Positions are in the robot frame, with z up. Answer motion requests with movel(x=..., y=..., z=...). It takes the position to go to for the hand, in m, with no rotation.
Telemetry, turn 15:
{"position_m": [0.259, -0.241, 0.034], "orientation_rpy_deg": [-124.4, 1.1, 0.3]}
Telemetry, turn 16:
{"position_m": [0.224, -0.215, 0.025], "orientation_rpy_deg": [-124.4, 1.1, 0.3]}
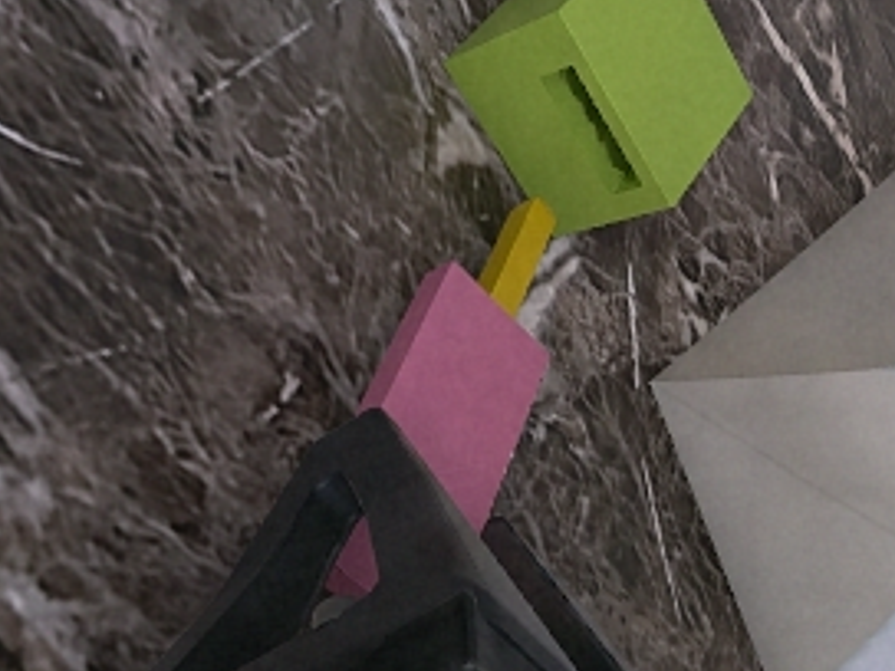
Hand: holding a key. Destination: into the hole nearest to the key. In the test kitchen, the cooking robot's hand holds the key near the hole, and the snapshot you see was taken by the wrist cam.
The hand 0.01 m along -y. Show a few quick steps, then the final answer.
Now at [0.224, -0.215, 0.025]
Move by [0.000, -0.010, 0.000]
x: 0.224 + 0.000 = 0.224
y: -0.215 - 0.010 = -0.225
z: 0.025 + 0.000 = 0.025
Answer: movel(x=0.224, y=-0.225, z=0.025)
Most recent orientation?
[-124.4, 1.1, 0.3]
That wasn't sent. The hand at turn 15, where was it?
[0.259, -0.241, 0.034]
